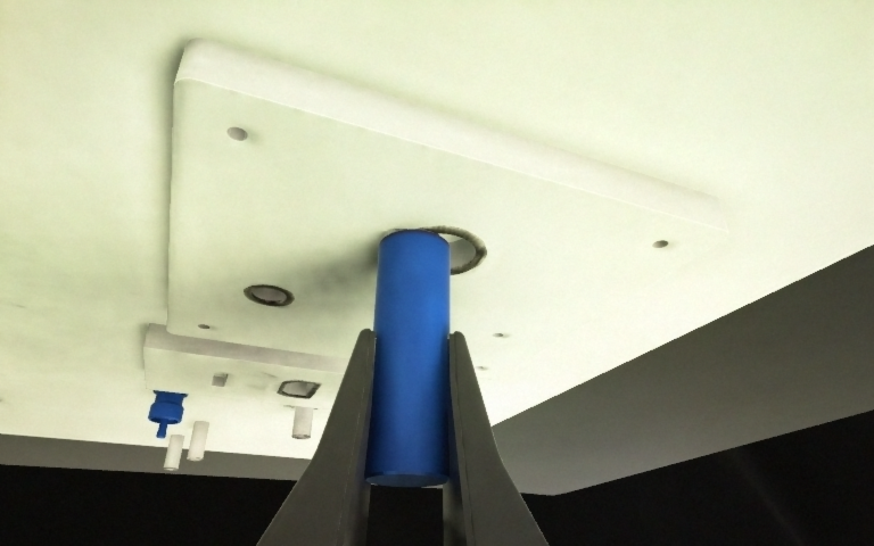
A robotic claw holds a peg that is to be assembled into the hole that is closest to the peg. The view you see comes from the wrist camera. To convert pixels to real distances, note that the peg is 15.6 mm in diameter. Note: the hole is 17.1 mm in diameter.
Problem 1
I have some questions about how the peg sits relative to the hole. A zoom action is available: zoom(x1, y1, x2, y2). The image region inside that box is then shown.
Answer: zoom(190, 126, 610, 546)
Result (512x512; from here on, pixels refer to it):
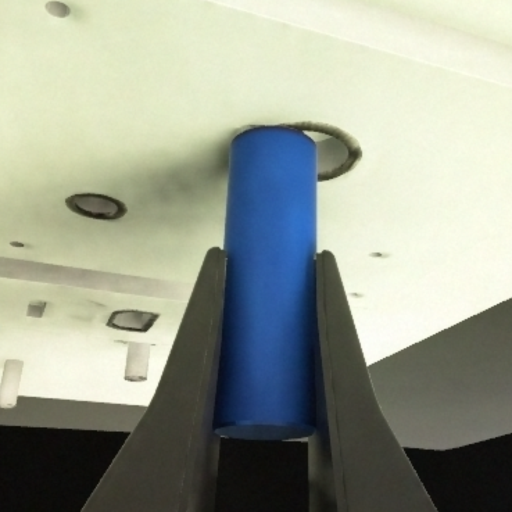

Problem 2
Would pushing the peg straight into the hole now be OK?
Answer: No. Shift the peg 5.3 mm to the right and 4.2 mm further from the camera. Then push it straight in.

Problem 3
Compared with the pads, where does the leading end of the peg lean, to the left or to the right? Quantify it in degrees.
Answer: 0°
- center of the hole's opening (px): (302, 155)
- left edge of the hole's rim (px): (256, 154)
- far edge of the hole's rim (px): (301, 177)
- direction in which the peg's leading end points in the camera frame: [0.01, -0.88, 0.47]
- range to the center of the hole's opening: 13.2 cm
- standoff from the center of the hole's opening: 0.8 mm
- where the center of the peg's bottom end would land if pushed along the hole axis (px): (273, 143)
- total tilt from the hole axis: 0°
